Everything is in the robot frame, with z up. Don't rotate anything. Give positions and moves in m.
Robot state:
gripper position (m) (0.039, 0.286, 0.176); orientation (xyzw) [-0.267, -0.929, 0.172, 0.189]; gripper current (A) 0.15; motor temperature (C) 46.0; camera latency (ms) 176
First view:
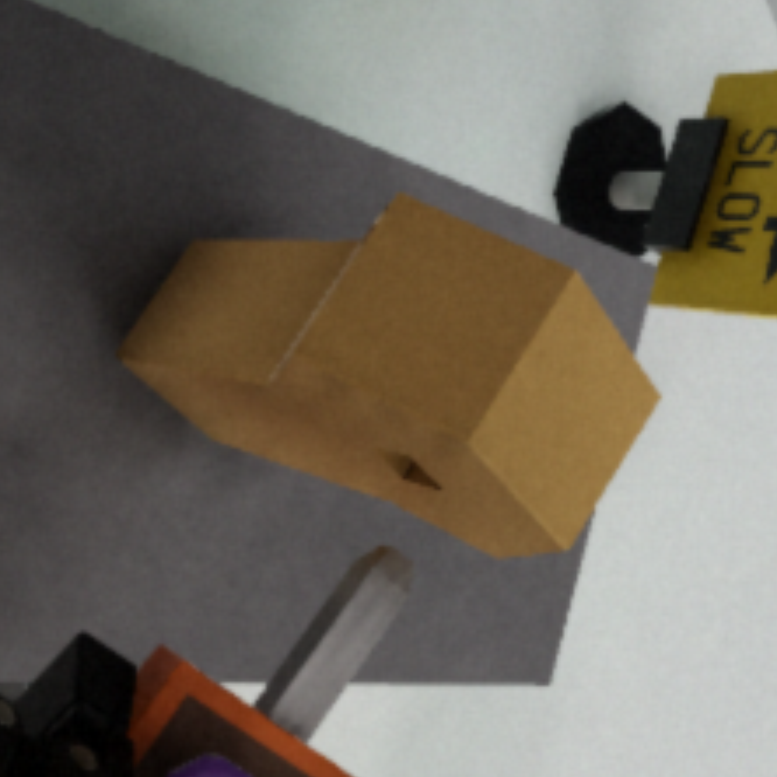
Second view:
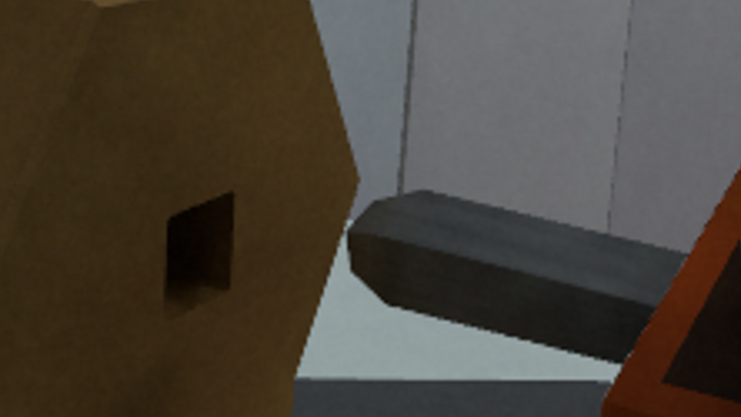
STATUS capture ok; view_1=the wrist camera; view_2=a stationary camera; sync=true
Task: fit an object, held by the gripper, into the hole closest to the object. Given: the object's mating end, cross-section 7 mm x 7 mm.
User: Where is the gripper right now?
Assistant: (0.039, 0.286, 0.176)
